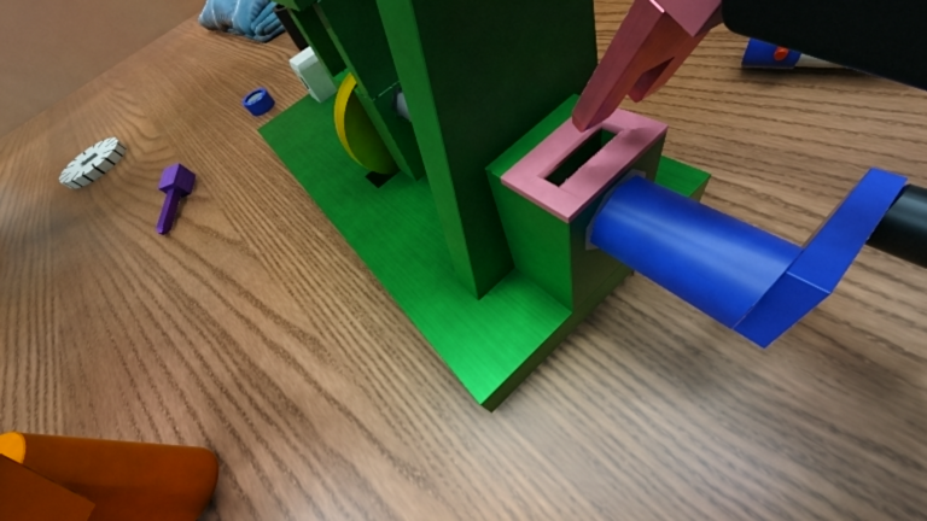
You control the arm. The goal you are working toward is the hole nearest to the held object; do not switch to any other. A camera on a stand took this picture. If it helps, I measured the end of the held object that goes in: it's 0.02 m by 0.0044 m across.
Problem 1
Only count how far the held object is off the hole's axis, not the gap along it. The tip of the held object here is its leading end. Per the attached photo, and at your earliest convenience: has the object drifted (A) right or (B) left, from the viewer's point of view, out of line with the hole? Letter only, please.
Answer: A
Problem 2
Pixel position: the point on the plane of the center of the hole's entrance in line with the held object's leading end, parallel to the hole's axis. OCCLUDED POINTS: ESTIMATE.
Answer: (607, 152)
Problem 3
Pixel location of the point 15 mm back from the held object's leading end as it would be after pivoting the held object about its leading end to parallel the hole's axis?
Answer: (618, 24)
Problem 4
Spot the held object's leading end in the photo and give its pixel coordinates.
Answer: (611, 109)
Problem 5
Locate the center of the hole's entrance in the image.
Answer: (581, 151)
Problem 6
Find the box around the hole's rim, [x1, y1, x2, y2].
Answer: [539, 120, 623, 185]
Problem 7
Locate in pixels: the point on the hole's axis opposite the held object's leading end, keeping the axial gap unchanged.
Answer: (581, 110)
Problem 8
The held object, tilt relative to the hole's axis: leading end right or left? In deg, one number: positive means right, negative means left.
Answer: -25
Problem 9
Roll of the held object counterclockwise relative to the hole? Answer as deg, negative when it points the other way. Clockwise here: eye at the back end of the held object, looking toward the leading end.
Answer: -7
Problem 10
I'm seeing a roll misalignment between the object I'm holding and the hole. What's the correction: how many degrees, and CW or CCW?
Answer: 7° CCW
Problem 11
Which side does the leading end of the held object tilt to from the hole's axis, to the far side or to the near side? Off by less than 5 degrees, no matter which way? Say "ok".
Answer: Far side
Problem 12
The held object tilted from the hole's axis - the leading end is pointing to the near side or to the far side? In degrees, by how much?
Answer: Far side, 11 degrees
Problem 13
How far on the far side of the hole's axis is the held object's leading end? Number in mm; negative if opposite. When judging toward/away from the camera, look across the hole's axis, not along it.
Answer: -0.8
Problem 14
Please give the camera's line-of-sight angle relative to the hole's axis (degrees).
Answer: 49 degrees
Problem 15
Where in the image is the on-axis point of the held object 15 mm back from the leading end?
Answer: (663, 35)
